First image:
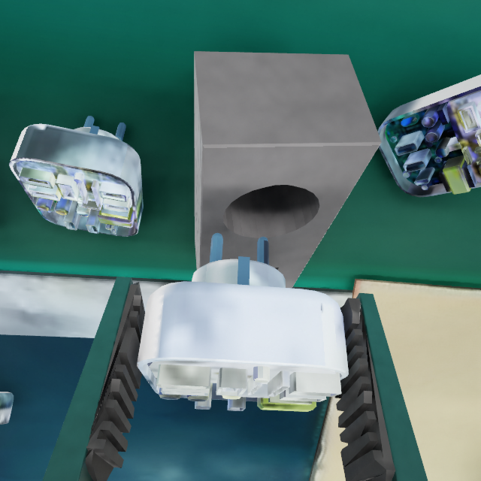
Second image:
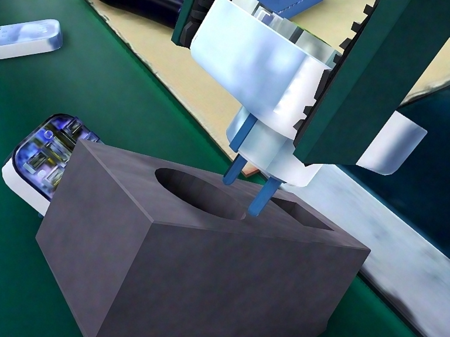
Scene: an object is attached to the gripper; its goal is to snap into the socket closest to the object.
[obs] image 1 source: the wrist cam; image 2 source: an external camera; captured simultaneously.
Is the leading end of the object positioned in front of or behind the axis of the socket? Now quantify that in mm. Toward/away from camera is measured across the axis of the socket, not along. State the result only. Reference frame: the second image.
4 mm in front

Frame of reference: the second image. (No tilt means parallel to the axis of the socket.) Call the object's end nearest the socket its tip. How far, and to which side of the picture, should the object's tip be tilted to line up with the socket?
6° to the right

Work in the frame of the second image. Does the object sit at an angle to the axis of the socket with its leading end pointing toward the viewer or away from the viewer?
away

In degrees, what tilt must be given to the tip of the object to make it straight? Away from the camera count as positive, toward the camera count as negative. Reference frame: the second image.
-6°

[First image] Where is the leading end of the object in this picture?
(240,235)

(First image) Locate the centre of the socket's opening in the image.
(271,214)

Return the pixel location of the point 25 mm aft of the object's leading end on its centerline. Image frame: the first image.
(238,292)

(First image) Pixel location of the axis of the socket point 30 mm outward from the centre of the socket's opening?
(283,282)

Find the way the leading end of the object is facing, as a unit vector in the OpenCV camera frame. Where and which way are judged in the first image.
[0.03, -0.87, 0.49]

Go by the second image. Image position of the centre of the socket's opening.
(201,192)

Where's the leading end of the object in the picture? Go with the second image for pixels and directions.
(237,198)

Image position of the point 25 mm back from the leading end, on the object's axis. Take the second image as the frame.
(274,146)

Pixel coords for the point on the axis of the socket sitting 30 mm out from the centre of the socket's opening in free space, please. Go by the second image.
(235,125)

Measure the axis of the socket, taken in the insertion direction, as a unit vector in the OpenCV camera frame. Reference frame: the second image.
[-0.45, 0.87, 0.20]

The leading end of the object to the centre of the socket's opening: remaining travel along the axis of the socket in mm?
6 mm

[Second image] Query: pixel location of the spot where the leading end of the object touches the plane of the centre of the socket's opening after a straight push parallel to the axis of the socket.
(230,211)

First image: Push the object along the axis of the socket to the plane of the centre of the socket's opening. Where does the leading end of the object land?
(238,223)

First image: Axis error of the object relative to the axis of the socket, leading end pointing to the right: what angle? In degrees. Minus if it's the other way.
8

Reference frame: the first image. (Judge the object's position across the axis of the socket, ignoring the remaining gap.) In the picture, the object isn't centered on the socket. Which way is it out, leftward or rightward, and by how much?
Leftward, 14 mm
